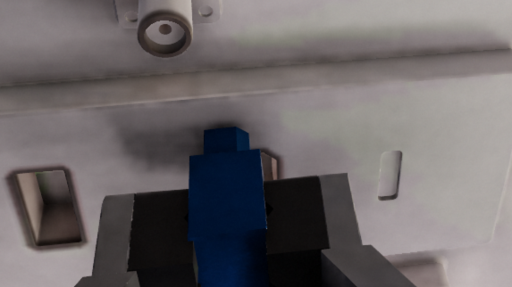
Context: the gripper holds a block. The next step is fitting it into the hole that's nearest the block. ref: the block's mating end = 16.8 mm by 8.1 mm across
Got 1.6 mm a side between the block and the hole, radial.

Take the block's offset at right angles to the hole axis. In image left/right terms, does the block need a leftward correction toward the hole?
No

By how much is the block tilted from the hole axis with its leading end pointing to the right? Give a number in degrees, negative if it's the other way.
1

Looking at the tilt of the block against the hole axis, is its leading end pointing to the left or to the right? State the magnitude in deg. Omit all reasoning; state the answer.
right, 1 deg

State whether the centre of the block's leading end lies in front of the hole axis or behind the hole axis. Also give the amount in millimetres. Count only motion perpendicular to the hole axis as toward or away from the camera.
in front, 10.5 mm

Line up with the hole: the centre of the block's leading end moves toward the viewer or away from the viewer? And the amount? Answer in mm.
away, 10.5 mm

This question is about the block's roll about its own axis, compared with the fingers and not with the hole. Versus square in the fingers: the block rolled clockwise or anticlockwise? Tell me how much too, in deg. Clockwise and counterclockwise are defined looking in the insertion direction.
anticlockwise, 2 deg

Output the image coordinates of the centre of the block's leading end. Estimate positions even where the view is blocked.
(230,159)

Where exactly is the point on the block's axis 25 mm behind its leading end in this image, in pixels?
(235,271)

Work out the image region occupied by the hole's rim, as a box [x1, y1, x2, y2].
[216, 153, 278, 225]

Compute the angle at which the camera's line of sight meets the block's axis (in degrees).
45 deg

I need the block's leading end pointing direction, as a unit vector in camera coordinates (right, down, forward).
[-0.16, -0.59, 0.79]

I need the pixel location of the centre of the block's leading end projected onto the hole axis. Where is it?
(249,196)
